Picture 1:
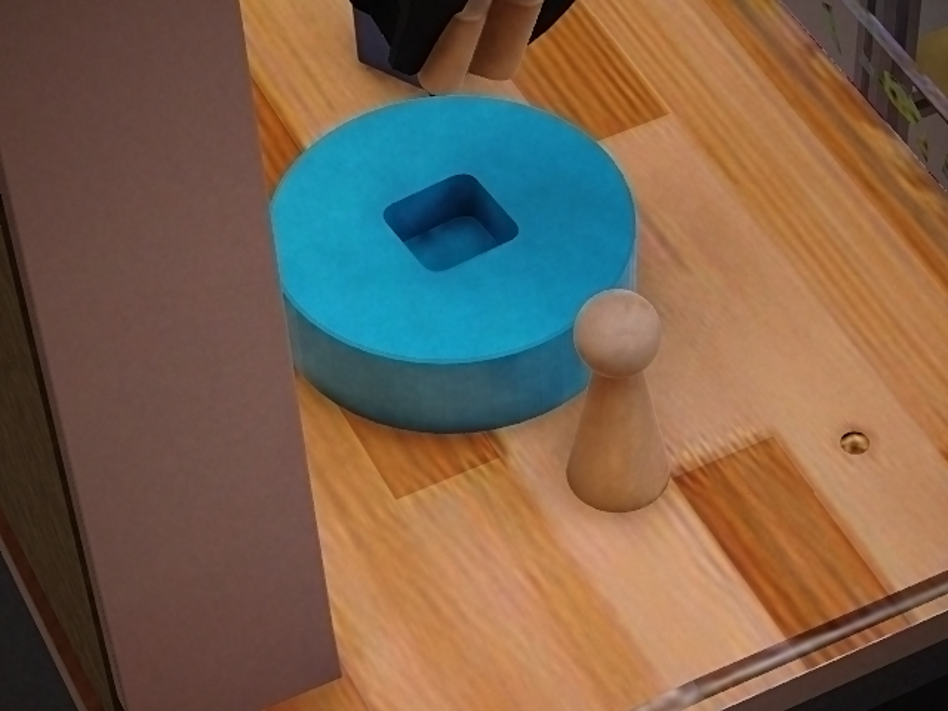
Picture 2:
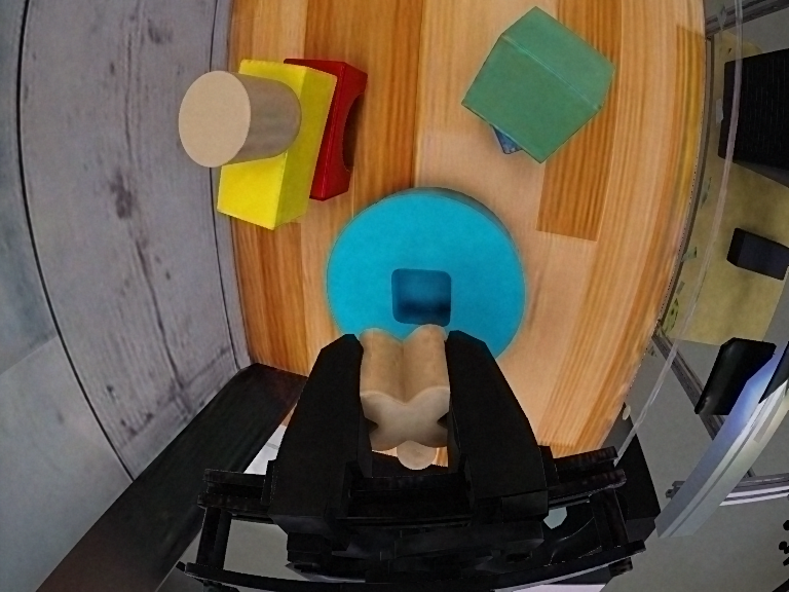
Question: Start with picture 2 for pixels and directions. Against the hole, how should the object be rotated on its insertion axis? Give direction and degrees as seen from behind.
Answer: Clockwise 2°
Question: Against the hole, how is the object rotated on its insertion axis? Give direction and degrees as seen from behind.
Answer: Anticlockwise 2°
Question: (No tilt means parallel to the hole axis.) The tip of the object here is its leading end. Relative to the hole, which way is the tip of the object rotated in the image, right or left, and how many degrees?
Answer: Left, 17 degrees
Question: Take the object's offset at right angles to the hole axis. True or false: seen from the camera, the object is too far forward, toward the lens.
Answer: True
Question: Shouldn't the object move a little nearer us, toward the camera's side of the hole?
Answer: No
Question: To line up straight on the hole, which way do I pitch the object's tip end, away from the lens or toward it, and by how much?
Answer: Away from the lens, 3°
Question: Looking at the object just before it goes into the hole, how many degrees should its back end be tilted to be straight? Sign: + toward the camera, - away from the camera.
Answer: +3°
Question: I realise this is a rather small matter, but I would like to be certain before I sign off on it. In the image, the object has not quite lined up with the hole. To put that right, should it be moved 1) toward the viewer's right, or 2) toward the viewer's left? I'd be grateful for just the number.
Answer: 2
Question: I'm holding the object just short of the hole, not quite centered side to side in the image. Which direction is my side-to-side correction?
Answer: Leftward.
